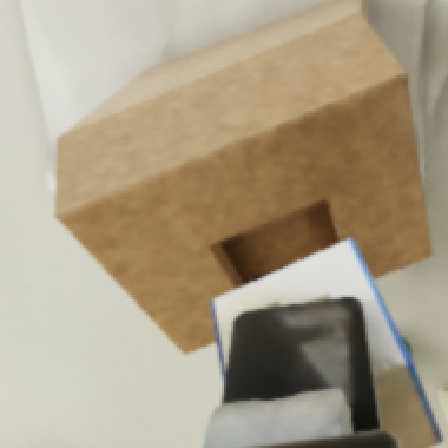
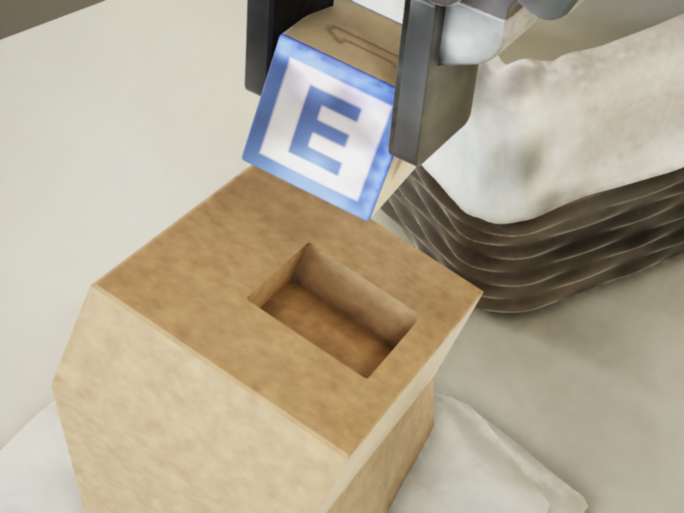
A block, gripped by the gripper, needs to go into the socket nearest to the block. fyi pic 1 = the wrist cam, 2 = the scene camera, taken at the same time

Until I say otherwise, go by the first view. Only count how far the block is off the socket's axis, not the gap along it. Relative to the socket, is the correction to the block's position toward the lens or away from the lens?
Away from the lens
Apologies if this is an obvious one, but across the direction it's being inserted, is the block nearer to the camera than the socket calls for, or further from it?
nearer
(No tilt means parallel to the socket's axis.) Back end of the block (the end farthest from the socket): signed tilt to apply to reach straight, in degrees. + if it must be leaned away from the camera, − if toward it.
6°
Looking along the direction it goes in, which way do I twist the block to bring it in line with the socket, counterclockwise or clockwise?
Twist it 3° clockwise.
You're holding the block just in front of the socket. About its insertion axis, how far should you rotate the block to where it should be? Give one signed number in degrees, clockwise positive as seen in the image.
+3°
